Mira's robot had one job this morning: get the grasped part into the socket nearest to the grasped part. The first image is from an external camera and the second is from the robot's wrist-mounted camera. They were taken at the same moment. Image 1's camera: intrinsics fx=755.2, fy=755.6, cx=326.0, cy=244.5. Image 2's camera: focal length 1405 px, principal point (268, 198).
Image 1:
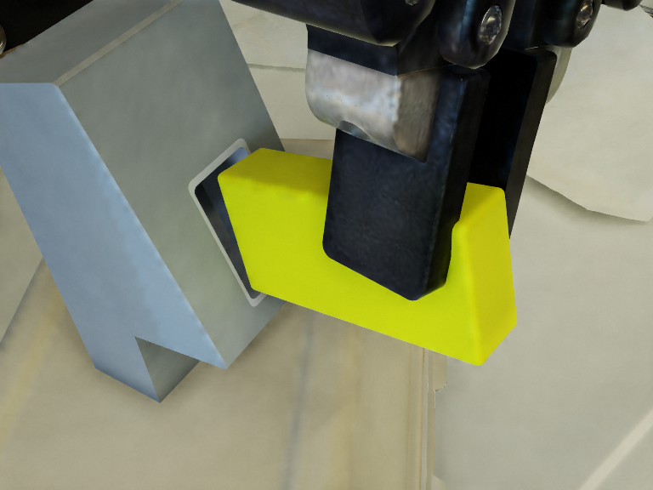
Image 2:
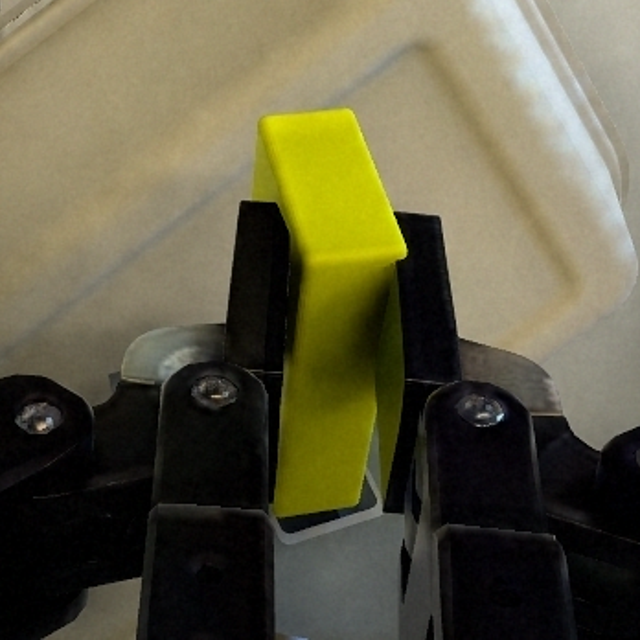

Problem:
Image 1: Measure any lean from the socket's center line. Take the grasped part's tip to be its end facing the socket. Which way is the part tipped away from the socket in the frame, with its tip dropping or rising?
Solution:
rising
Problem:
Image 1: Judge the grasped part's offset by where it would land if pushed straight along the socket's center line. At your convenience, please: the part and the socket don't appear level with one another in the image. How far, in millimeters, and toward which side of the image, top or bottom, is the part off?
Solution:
Toward the top, 1 mm
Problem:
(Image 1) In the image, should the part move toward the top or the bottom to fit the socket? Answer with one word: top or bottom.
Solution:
bottom
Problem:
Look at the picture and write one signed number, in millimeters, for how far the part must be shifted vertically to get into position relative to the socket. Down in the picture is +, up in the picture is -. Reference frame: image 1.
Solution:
+1 mm
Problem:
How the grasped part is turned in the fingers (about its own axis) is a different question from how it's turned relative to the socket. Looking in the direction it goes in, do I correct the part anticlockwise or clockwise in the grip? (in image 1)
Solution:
clockwise
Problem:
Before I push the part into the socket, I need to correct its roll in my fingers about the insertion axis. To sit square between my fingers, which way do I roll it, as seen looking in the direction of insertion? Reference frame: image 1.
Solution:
Clockwise
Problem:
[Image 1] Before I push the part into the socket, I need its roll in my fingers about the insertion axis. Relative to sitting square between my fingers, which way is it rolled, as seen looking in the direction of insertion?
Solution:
Counterclockwise
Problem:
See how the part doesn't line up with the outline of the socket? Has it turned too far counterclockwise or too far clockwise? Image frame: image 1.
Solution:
clockwise
